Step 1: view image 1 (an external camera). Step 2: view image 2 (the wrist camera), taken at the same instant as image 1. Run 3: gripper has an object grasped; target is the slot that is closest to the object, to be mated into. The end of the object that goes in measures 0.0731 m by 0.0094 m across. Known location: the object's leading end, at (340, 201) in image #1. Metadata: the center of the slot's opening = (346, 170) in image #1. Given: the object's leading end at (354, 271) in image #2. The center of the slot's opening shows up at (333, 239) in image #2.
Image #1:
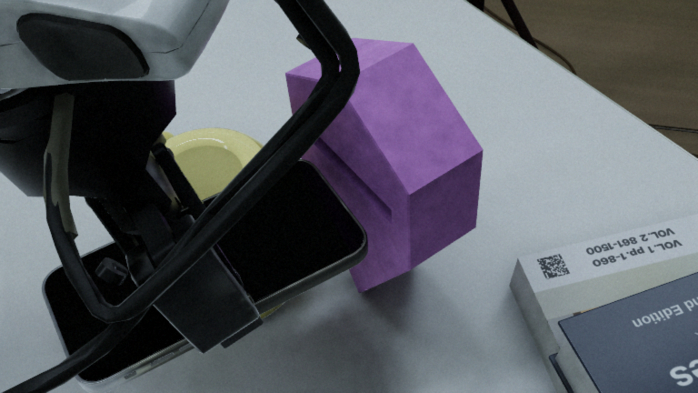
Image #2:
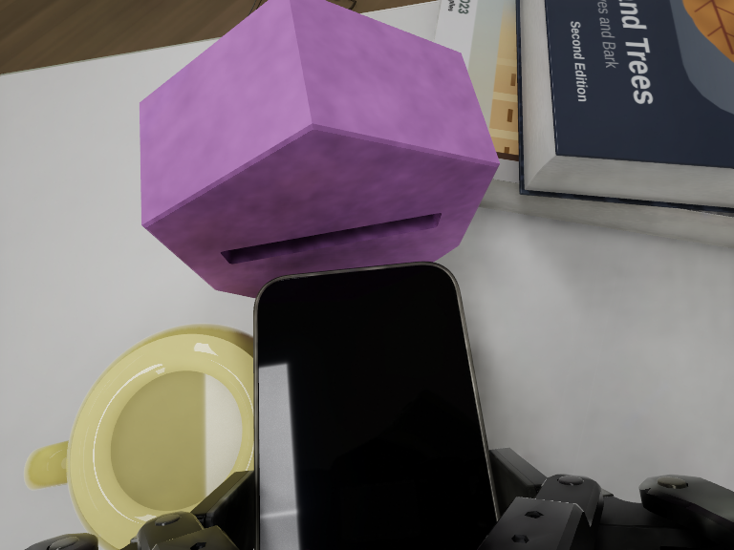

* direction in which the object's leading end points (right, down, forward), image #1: [0.87, -0.42, 0.28]
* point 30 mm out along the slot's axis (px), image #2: (349, 322)
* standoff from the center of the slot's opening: 8.4 mm
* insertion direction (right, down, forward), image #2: [-0.19, -0.92, 0.33]
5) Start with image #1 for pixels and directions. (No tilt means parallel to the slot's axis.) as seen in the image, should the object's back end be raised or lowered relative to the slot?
it should be lowered.
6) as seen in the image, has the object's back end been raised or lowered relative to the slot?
it's been raised.
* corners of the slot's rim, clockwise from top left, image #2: (219, 251), (442, 212), (437, 227), (230, 264)
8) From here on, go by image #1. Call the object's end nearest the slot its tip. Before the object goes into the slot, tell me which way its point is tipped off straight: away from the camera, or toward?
Toward
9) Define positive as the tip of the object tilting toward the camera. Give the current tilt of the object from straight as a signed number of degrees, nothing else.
3
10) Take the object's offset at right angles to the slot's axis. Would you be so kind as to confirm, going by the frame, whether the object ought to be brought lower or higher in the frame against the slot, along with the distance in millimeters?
Higher, 11.8 mm
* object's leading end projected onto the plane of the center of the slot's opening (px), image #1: (353, 193)
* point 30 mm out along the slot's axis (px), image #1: (296, 199)
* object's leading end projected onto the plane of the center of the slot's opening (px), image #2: (350, 250)
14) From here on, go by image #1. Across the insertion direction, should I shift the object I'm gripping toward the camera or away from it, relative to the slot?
I should shift it toward the camera.
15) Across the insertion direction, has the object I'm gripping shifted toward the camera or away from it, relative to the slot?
It has shifted away from the camera.
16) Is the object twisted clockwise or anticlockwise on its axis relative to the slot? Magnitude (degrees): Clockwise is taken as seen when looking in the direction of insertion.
2 degrees anticlockwise
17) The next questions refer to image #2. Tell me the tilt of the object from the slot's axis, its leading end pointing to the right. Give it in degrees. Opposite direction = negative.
6
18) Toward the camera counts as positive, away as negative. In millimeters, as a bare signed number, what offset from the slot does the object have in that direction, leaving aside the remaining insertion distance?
-13.0
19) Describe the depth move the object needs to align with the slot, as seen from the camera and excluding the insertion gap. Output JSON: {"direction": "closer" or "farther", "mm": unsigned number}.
{"direction": "closer", "mm": 13.0}
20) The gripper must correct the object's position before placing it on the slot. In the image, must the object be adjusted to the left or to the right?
To the left
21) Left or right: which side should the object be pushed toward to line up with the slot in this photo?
left
